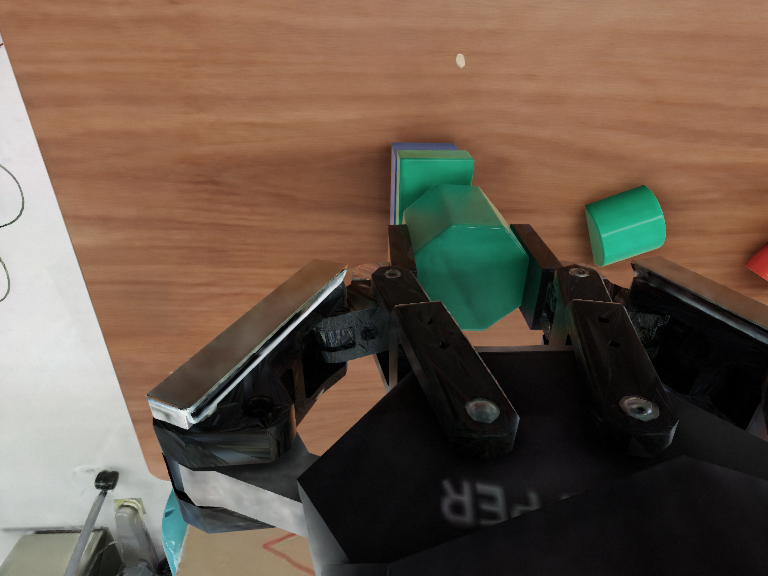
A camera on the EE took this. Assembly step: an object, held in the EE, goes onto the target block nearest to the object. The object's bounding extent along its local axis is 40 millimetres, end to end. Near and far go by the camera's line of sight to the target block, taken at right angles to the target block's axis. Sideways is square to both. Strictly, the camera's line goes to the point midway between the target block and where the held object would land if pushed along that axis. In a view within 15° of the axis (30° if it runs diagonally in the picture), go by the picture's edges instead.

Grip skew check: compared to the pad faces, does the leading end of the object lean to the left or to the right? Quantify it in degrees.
0°
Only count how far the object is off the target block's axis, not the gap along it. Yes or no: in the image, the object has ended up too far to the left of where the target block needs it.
No
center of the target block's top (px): [432, 233]
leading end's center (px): [450, 231]
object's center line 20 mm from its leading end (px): [458, 254]
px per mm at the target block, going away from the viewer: 2.3
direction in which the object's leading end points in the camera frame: [-0.02, -0.50, 0.87]
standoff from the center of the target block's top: 5 mm
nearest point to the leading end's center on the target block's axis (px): [434, 239]
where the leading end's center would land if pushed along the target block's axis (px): [448, 226]
